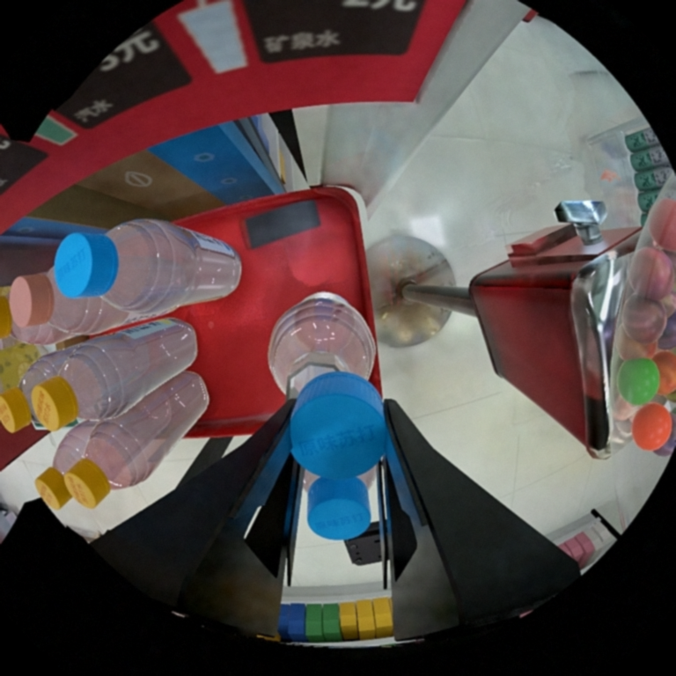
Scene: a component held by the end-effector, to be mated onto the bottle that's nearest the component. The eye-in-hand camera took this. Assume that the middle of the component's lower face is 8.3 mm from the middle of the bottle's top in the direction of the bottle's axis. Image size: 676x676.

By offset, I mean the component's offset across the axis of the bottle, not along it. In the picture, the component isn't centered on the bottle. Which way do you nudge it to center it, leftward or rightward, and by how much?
Leftward, 7.6 mm
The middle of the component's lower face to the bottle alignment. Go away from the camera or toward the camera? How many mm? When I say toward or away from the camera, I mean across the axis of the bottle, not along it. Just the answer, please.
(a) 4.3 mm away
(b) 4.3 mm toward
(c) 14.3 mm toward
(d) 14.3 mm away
b
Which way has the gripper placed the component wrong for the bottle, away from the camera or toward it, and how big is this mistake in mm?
Away from the camera, 4.3 mm.
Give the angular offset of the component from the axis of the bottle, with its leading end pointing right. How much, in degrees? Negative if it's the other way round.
4
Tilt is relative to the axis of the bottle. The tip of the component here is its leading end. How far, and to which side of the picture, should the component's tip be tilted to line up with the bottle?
4° to the left
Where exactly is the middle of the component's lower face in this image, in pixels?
(339, 413)
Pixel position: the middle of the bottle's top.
(317, 393)
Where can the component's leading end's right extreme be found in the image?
(383, 413)
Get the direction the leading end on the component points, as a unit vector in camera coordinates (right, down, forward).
[0.03, -0.18, 0.98]
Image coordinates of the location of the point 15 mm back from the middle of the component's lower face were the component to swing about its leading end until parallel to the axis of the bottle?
(340, 434)
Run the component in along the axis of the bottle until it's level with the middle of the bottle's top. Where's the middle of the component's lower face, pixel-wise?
(338, 404)
